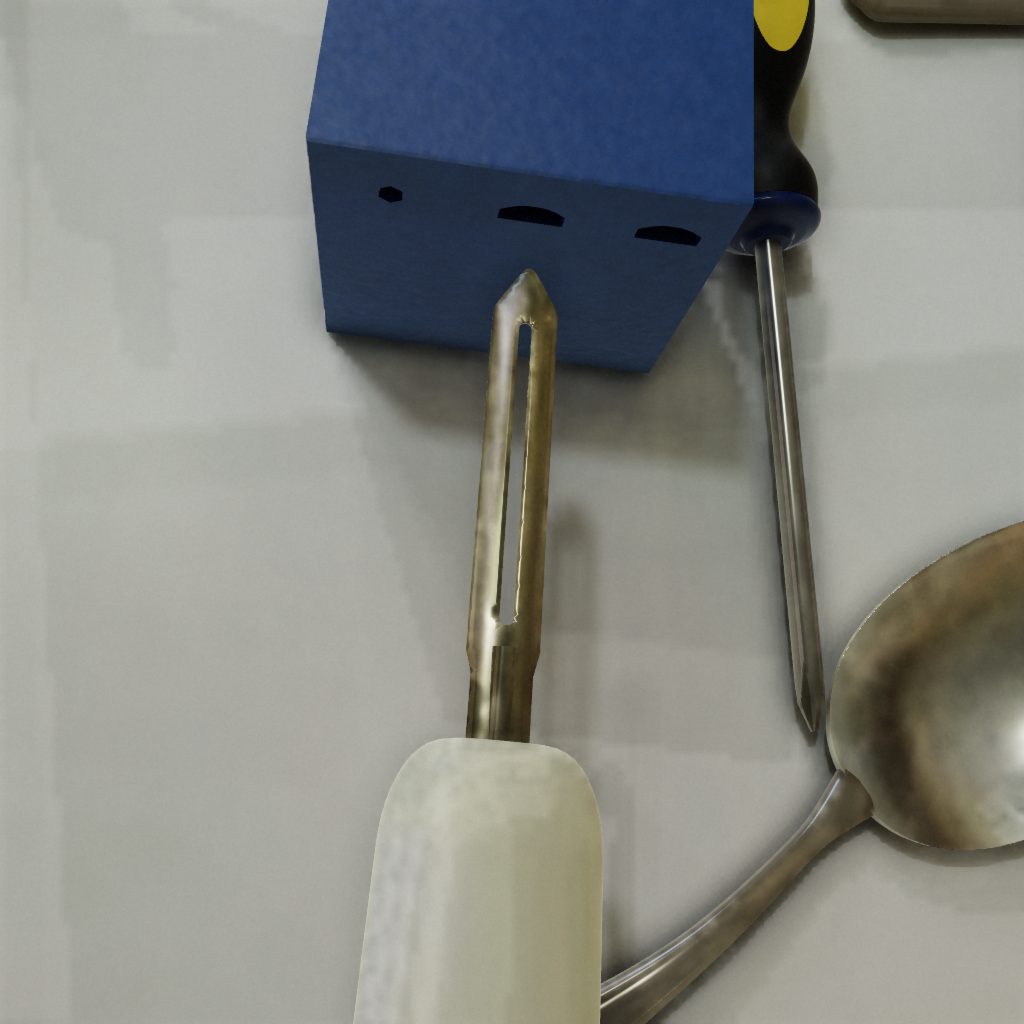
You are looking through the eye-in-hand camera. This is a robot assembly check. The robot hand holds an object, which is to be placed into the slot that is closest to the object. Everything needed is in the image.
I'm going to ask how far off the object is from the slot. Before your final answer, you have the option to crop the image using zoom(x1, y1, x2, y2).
zoom(380, 130, 700, 450)
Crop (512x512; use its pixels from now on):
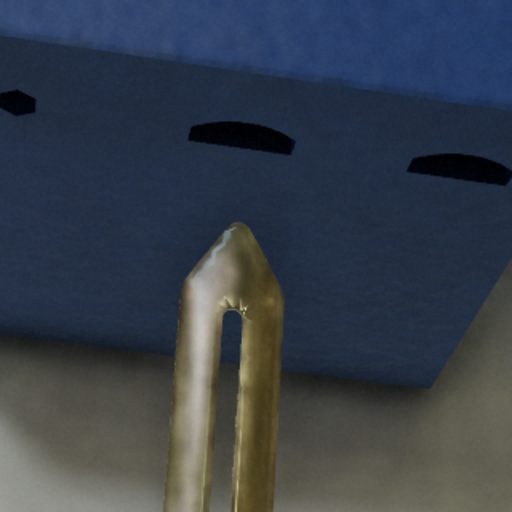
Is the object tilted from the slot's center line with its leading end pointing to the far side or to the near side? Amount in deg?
0°
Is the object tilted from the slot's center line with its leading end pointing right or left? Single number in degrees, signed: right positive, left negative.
0
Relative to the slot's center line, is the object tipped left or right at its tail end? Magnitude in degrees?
0°
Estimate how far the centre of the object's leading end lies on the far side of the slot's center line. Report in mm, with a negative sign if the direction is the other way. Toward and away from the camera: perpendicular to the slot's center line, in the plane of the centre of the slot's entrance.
-3
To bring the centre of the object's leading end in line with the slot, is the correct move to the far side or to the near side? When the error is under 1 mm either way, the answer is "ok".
Far side
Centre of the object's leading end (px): [239, 223]
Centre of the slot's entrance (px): [243, 135]
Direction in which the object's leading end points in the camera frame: [0.07, -0.95, 0.31]
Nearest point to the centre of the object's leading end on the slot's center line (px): [234, 239]
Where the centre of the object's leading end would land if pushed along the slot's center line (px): [247, 118]
